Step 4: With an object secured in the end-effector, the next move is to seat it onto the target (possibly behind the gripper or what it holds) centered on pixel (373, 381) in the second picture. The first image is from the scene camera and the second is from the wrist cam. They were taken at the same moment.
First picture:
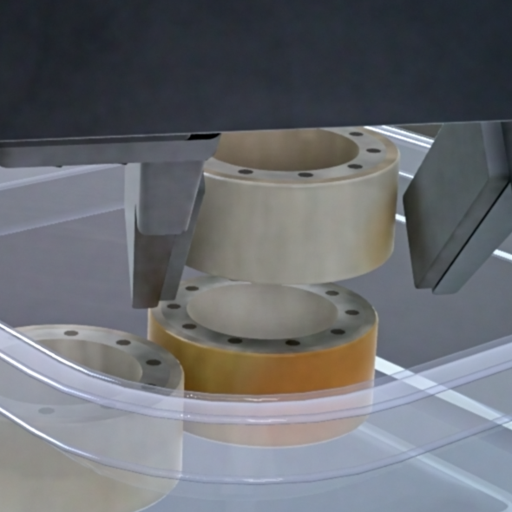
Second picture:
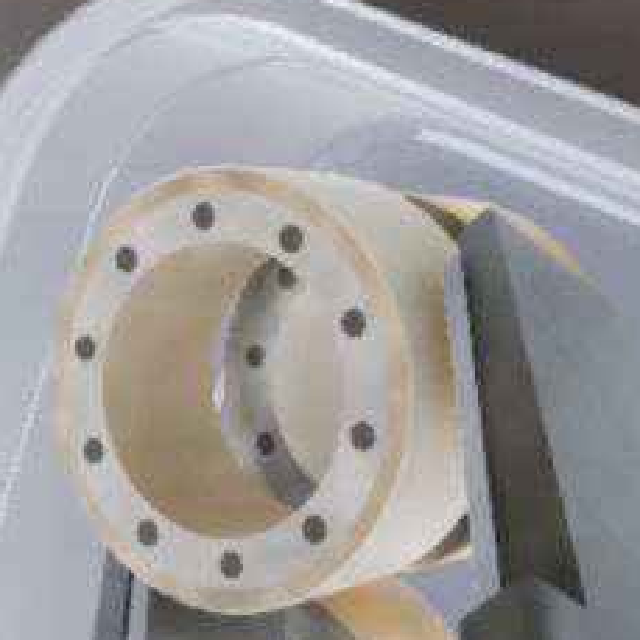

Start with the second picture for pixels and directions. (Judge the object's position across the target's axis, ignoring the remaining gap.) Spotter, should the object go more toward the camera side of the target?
No
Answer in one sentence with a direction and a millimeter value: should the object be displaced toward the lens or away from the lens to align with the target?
It should be displaced 1.8 mm away from the lens.
